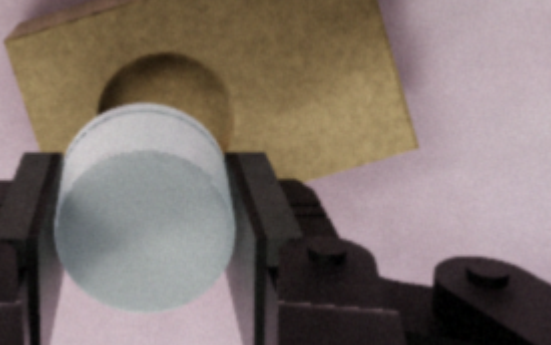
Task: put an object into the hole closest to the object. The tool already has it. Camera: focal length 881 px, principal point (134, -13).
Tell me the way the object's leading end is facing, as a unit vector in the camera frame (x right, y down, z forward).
[0.01, -0.24, 0.97]
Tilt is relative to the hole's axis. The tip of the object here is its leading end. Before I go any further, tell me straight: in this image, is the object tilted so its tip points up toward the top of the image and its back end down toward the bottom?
Yes
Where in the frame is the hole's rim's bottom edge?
(165, 188)
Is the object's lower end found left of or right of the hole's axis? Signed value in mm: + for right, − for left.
-5
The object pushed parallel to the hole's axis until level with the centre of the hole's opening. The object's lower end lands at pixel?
(143, 128)
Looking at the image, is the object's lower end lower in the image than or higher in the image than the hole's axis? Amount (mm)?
lower, 2 mm
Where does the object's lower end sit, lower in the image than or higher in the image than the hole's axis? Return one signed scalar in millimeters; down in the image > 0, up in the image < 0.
2
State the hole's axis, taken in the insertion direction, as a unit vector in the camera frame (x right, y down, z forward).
[0.01, -0.11, 0.99]
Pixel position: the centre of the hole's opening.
(165, 121)
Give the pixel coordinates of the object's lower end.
(144, 180)
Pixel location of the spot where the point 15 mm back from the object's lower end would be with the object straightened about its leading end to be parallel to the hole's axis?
(144, 210)
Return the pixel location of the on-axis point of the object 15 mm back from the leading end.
(144, 222)
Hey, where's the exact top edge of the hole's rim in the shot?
(165, 52)
